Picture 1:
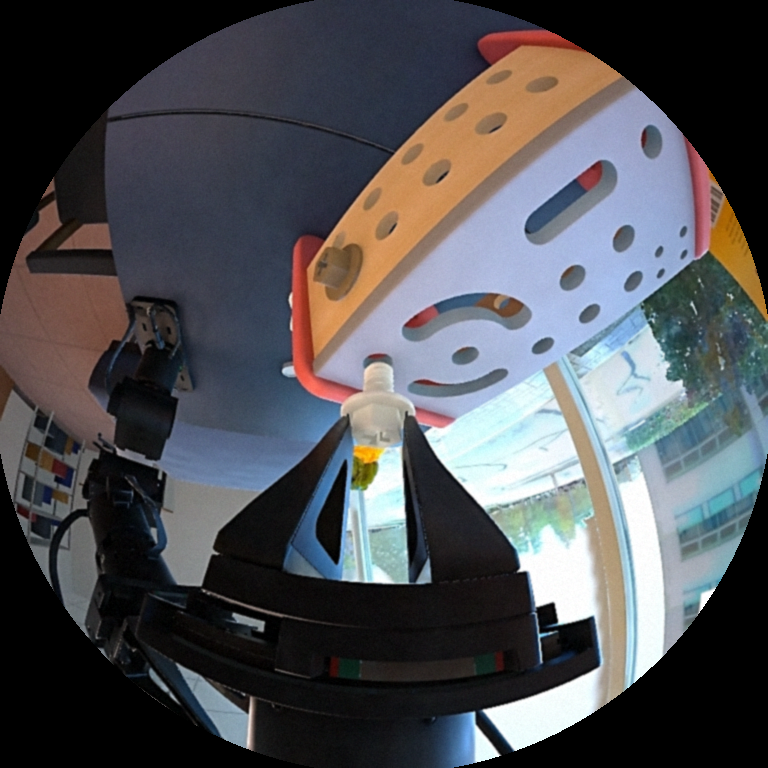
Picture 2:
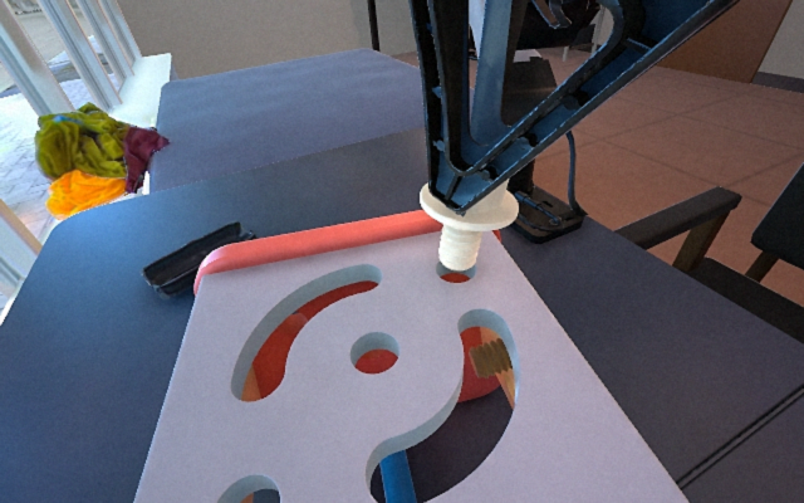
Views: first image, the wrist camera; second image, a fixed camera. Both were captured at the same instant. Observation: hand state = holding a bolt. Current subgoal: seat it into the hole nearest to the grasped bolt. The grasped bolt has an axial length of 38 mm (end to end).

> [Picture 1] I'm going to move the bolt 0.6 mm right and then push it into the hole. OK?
No. That move goes the wrong way. Swing the bolt's tail end 6° right and 6° away from the camera, pivoting on its leading end. Move the bolt 0.6 mm left. Then guide it straight in.
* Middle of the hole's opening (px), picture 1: (377, 363)
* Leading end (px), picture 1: (379, 368)
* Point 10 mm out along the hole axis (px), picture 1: (379, 379)
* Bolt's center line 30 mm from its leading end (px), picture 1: (378, 421)
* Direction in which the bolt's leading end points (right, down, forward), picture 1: [0.01, -0.79, 0.61]
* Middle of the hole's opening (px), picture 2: (455, 268)
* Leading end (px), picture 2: (456, 262)
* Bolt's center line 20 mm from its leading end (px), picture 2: (465, 217)
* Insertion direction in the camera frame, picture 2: [0.07, 0.77, 0.63]
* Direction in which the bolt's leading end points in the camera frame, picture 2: [-0.07, 0.79, 0.60]
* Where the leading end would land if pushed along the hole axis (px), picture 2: (455, 270)
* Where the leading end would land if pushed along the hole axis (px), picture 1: (378, 362)
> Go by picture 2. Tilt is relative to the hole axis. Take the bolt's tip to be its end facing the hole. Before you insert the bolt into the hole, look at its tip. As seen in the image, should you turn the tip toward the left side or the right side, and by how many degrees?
The right side, 8 degrees
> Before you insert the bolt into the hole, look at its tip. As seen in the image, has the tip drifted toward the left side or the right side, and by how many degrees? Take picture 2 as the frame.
The left side, 8 degrees
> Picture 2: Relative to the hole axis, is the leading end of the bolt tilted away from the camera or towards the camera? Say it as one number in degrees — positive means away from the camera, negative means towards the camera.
-3
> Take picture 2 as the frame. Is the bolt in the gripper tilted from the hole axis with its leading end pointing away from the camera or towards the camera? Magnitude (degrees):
Towards, 3°
